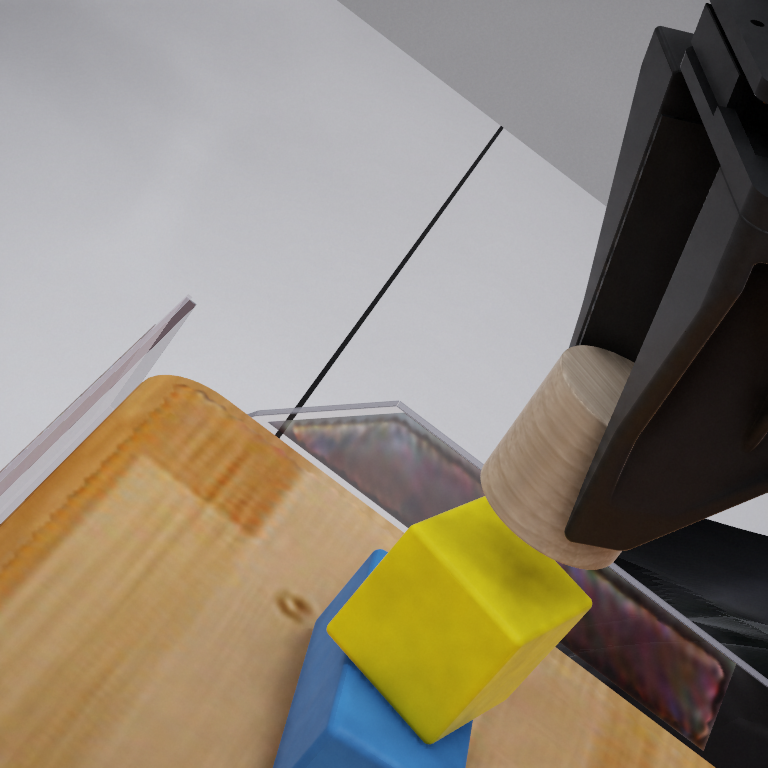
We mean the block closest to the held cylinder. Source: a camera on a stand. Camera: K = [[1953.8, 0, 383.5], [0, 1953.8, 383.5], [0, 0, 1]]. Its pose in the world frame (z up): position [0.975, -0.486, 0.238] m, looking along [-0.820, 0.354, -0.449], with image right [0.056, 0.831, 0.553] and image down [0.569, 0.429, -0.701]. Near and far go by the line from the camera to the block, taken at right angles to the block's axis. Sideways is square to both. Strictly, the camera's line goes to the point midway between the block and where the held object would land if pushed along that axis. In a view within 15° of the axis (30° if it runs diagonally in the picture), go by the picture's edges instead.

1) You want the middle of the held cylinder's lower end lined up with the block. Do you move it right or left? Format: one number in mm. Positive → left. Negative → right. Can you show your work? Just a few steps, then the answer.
Leading end at (548, 512), block at (506, 563)
Gap along the axis ≈ 14.0 mm
Pushed straight on, it lands at (506, 560)
Its miss has a component of 2.0 px left
Scale that way ≈ 5.22 px/mm
Offset = 2.0 / 5.22 = 0.4 mm
So: -0.4
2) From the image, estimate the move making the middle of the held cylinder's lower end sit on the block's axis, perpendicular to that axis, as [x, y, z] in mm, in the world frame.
[0.7, 0.0, 0.0]
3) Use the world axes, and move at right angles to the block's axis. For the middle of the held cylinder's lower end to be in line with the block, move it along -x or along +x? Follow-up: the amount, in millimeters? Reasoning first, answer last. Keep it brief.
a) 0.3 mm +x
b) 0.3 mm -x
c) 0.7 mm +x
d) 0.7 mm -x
Move right ≈ 0.4 mm, along [0.50, 0.86, 0.00]
Move farther from the camera ≈ -0.6 mm, along [-0.86, 0.50, 0.00]
x: 0.4 × 0.5 + -0.6 × -0.86 = 0.7 mm
So: c
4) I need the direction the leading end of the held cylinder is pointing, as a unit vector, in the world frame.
[0.01, 0.08, -1.00]
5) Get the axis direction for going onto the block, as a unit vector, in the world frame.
[0.00, 0.00, -1.00]
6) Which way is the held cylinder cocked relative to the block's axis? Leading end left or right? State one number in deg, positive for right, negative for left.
4
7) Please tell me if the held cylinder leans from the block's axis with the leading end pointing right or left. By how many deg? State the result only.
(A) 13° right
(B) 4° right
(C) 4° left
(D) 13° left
B
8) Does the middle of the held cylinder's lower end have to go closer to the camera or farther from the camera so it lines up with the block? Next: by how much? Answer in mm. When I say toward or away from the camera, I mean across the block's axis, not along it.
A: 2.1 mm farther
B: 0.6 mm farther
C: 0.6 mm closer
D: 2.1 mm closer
C
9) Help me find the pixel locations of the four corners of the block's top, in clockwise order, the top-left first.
(410, 522), (492, 490), (598, 602), (522, 644)
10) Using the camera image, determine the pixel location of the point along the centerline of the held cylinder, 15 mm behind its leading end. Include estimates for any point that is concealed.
(591, 455)
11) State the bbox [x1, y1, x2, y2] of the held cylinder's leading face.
[479, 456, 617, 570]
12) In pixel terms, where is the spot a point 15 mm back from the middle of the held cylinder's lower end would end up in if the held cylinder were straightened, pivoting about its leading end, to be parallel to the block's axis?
(596, 458)
